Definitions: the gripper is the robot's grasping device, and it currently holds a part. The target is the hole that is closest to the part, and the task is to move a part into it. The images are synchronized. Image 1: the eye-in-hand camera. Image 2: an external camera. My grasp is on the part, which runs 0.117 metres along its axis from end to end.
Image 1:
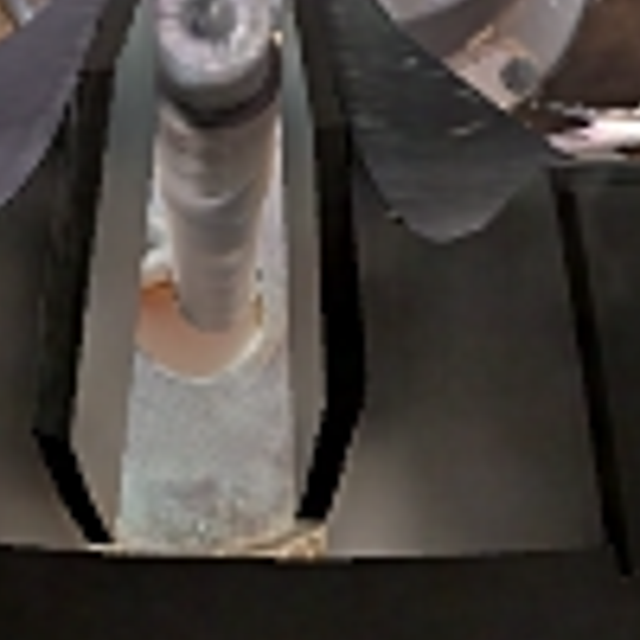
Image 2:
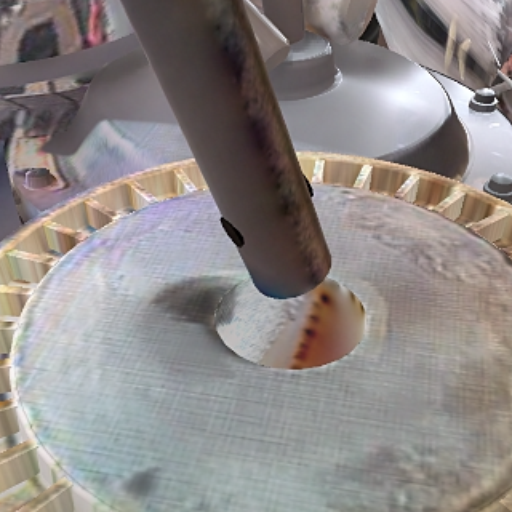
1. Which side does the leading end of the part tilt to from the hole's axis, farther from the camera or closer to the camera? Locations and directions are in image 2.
Farther

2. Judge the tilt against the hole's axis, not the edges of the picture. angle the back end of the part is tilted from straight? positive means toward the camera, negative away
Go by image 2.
+7°

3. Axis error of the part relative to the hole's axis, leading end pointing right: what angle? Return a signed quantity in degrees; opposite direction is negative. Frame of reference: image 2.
18

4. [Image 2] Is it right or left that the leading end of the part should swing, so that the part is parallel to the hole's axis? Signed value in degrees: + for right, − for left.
-18

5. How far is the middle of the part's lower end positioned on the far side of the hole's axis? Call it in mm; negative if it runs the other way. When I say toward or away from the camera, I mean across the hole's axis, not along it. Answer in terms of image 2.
0

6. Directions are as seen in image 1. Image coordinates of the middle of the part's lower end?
(214, 295)

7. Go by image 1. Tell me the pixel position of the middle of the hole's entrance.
(195, 307)

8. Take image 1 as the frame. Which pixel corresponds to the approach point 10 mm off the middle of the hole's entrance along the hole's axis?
(213, 295)

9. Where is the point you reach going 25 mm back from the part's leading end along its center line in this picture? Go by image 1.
(214, 259)

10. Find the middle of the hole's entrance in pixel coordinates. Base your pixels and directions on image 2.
(290, 316)

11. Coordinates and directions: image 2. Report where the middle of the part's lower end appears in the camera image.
(292, 270)

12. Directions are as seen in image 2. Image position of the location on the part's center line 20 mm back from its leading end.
(254, 177)

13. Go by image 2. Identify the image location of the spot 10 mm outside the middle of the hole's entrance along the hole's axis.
(292, 271)

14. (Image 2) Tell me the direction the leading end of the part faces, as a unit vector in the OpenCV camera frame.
[0.31, 0.63, 0.71]

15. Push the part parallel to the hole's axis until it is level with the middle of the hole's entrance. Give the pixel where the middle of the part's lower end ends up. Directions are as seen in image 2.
(290, 316)

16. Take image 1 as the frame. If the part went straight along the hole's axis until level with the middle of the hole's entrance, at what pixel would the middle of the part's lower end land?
(195, 307)
